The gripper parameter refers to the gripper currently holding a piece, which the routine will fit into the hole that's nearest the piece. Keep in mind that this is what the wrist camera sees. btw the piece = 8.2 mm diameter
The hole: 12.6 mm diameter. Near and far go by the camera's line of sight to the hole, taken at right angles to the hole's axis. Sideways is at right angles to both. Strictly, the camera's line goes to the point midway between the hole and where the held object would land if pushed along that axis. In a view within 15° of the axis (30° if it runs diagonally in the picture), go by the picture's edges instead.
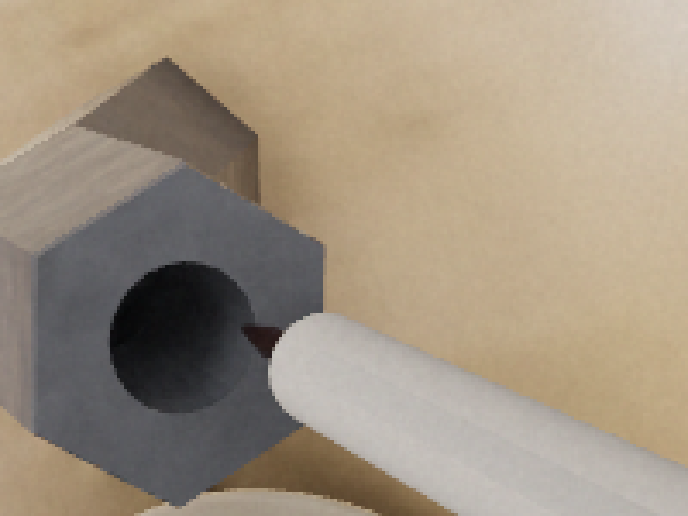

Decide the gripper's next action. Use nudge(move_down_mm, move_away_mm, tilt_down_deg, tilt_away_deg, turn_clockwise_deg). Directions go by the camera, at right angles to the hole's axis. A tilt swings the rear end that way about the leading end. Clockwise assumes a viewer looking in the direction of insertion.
nudge(3.0, -2.2, 0, 0, 0)
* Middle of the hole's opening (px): x=183, y=338
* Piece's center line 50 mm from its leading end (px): x=548, y=484
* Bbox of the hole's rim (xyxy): [108, 261, 256, 414]
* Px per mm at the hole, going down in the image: 12.4
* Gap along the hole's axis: 5.5 mm
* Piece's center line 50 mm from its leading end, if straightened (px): x=546, y=485
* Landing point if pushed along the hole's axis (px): x=223, y=317
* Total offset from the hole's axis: 3.7 mm
